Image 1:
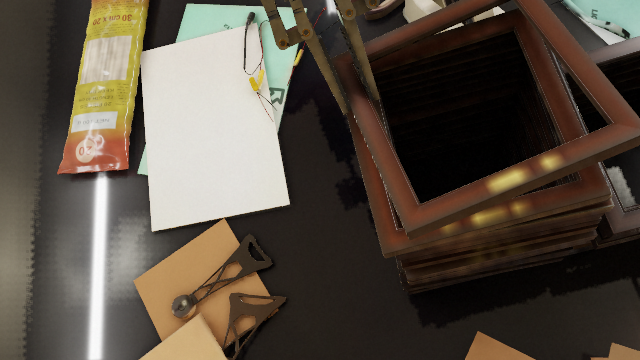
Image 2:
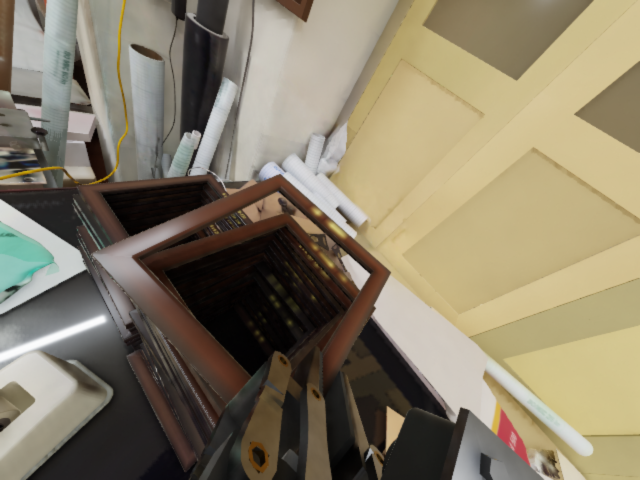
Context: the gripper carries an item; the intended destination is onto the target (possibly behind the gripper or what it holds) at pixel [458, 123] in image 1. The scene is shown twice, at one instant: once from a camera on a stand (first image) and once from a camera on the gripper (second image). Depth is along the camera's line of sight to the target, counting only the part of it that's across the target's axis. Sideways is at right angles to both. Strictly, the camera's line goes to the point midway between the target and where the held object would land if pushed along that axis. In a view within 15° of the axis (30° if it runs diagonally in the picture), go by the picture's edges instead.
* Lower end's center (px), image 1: (470, 101)
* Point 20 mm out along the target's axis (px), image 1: (458, 112)
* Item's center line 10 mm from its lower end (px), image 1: (469, 93)
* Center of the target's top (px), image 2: (280, 290)
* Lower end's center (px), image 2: (278, 272)
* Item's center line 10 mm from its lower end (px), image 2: (281, 267)
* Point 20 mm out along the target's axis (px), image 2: (287, 280)
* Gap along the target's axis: 23.2 mm
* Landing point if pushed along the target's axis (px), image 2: (270, 284)
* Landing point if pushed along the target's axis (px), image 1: (469, 114)
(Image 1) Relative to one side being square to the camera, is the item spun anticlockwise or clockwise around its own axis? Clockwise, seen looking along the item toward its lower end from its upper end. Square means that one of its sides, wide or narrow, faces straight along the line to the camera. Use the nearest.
Anticlockwise
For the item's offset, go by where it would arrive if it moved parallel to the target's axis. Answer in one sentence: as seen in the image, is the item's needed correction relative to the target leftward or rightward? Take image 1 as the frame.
Its needed correction is leftward.
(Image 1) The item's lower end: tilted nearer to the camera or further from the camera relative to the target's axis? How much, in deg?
Nearer, 8°
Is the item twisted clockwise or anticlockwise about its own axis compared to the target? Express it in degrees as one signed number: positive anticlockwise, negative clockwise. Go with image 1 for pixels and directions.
8
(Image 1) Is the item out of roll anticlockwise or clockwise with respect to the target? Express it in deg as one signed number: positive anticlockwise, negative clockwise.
8
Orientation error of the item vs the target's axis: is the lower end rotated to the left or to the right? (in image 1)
Right
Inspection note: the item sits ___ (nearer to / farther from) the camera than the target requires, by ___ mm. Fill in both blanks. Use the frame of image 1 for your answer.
Farther from, 7.8 mm
